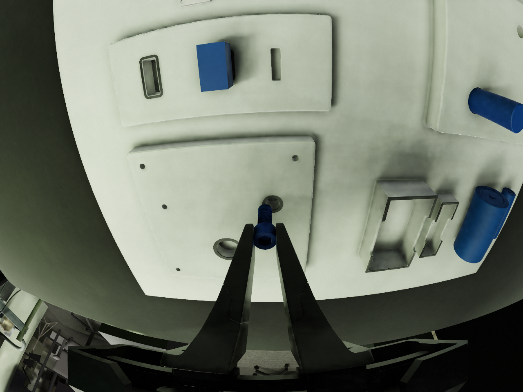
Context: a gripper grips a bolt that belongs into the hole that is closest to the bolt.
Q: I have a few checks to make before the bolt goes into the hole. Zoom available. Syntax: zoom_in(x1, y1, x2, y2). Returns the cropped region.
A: zoom_in(210, 180, 310, 280)
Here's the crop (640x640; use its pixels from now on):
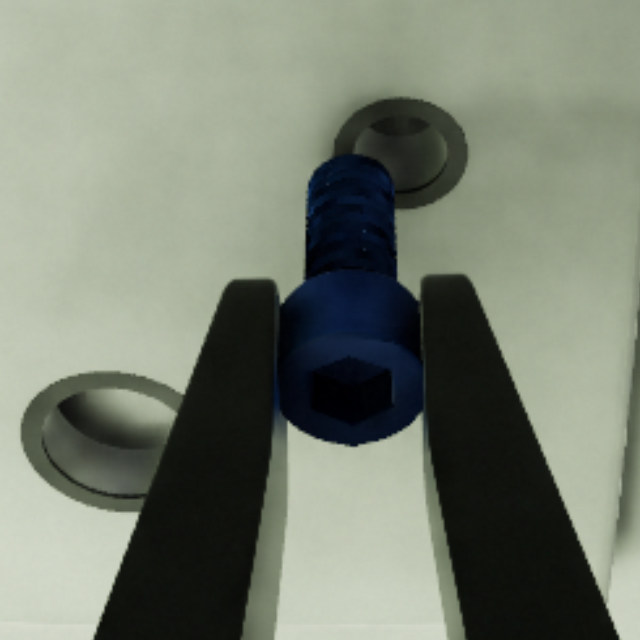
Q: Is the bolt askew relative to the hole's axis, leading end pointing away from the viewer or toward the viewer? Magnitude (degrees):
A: 0 deg
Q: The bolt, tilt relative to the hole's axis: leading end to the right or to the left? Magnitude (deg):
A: left, 1 deg
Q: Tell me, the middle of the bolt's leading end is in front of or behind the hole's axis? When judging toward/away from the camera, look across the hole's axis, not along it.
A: behind
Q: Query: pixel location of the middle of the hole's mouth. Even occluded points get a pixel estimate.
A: (400, 155)
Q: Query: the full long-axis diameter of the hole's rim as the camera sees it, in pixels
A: 94 px
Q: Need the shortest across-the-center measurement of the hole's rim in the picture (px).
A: 77 px
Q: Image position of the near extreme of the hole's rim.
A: (401, 115)
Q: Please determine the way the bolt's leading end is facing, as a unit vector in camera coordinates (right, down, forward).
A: [0.01, -0.53, 0.85]
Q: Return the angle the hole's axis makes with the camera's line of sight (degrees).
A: 34 deg
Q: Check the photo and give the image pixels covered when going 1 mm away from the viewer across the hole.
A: 8.8
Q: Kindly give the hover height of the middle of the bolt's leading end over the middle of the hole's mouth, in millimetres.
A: 1 mm
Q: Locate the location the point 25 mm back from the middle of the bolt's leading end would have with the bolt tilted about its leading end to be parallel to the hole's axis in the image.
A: (346, 362)
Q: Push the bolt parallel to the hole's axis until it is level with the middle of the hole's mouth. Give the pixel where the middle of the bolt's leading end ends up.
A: (350, 178)
